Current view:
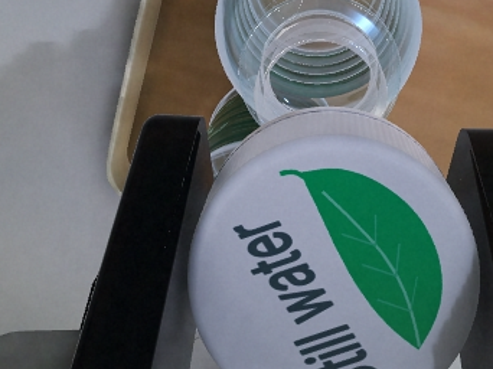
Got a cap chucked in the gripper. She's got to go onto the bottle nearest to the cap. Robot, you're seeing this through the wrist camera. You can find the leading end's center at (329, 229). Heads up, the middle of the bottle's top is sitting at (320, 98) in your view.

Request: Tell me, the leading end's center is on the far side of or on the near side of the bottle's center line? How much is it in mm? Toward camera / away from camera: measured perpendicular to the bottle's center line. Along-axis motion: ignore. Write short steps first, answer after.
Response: Leading end at (329, 229), bottle at (320, 98)
Gap along the axis ≈ 36.8 mm
Pushed straight on, it lands at (324, 127)
Its miss has a component of 29.8 px to the far side
Scale that way ≈ 5.02 px/mm
Offset = 29.8 / 5.02 = 5.9 mm
=> 5.9 mm to the far side
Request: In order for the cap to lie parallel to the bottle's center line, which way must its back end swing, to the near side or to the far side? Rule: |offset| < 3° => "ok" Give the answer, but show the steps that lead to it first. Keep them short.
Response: If it were straight, the cap would be seen about 30° from end-on
It's seen about 21° from end-on
Its back end leans 30 - 21 = 9° to the near side, so its leading end points to the far side
=> far side
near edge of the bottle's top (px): (317, 31)
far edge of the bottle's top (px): (323, 161)
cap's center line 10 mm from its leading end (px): (331, 262)
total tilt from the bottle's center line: 9°
